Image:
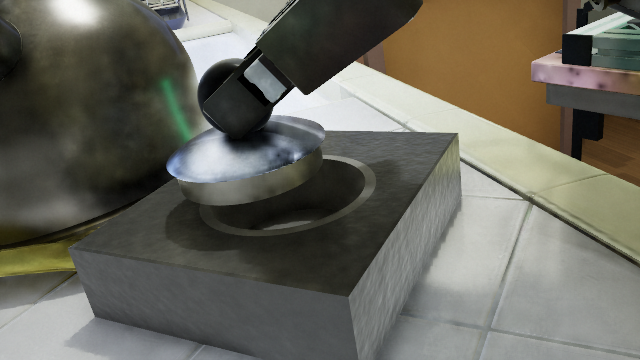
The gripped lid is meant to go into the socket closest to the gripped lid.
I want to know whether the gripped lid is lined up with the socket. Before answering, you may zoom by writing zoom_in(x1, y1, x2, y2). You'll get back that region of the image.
zoom_in(160, 0, 490, 330)
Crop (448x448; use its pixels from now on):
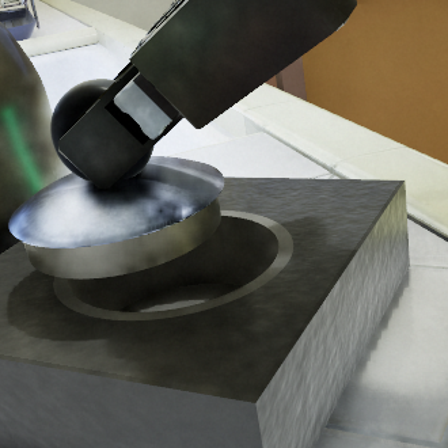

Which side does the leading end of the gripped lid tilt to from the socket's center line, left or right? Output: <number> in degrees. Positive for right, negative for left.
1

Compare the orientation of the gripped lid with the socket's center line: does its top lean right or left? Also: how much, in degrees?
1° left

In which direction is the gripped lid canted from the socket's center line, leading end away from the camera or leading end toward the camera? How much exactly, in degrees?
0°

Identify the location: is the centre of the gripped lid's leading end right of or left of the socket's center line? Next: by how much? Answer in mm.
14.5 mm left

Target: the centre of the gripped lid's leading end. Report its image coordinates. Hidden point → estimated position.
(125, 231)

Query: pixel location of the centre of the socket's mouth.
(173, 257)

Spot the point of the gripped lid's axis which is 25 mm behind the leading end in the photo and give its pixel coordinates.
(108, 164)

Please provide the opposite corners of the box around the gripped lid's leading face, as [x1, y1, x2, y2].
[28, 194, 221, 278]

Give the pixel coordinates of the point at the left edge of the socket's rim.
(67, 280)

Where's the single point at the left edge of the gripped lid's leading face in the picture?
(28, 253)

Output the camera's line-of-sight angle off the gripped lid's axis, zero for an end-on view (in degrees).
68

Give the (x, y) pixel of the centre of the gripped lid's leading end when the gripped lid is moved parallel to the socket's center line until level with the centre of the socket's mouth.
(132, 264)
